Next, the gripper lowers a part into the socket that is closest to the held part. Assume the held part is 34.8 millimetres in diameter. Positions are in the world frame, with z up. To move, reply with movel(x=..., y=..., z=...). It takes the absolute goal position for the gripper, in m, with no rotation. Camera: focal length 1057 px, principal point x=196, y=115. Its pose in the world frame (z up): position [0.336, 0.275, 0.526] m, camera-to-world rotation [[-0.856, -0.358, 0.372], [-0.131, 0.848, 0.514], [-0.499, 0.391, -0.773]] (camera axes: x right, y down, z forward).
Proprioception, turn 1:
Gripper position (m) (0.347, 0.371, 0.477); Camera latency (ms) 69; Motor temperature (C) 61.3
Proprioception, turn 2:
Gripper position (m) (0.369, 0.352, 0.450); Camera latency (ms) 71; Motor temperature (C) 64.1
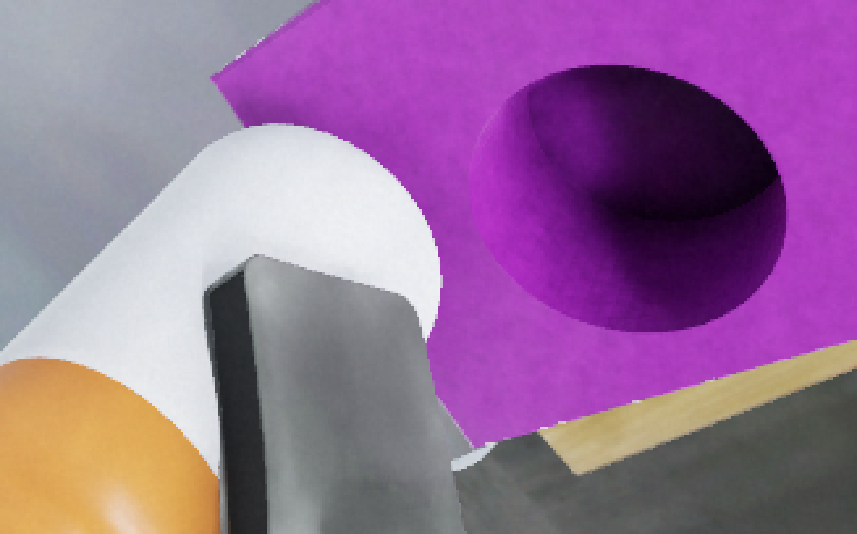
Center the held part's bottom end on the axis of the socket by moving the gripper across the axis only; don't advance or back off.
movel(x=0.339, y=0.341, z=0.450)

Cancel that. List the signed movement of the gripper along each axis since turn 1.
(0.022, -0.019, -0.027)

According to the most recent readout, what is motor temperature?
64.1 C

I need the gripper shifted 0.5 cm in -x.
movel(x=0.364, y=0.352, z=0.450)
